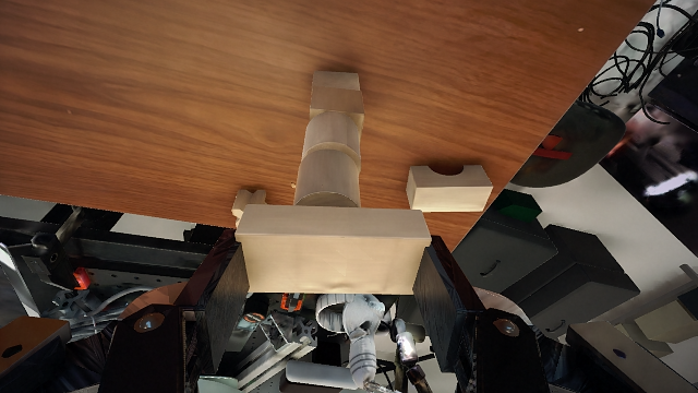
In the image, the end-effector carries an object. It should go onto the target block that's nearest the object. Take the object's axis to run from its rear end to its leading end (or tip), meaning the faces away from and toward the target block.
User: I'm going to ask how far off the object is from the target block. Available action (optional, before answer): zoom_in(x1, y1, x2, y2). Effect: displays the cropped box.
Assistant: zoom_in(170, 80, 430, 340)
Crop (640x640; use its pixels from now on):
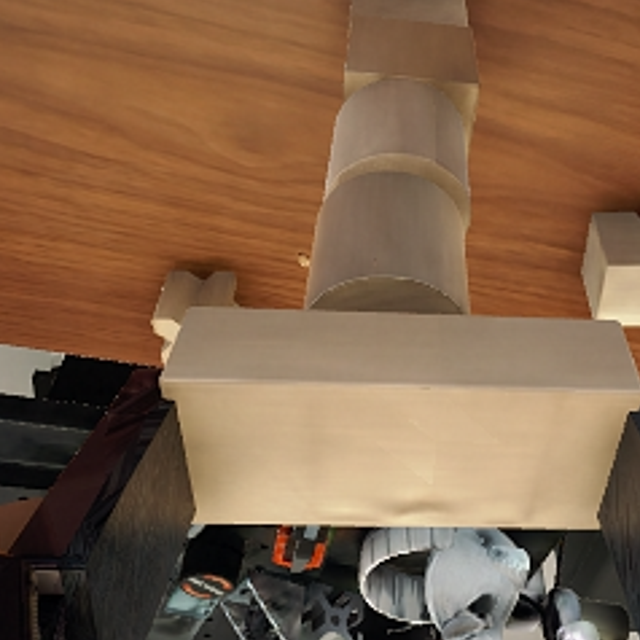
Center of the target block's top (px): (387, 340)
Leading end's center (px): (404, 385)
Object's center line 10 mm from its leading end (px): (403, 435)
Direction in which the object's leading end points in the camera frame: [-0.03, -0.60, 0.80]
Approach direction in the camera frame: [-0.03, -0.68, 0.73]
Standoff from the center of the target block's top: 13.2 mm
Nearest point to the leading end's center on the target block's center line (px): (385, 403)
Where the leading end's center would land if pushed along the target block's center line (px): (404, 322)
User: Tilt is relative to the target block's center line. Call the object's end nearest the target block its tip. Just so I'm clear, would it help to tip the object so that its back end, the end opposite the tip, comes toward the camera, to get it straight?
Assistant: No
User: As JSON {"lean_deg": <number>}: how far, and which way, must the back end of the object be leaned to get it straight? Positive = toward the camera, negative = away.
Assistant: {"lean_deg": -6}
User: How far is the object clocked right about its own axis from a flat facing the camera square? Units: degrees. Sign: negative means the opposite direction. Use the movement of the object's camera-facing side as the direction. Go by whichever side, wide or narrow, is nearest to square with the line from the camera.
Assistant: +2
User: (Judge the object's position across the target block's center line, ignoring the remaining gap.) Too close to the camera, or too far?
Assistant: Too close.
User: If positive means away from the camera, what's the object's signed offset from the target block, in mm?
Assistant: -4.4 mm
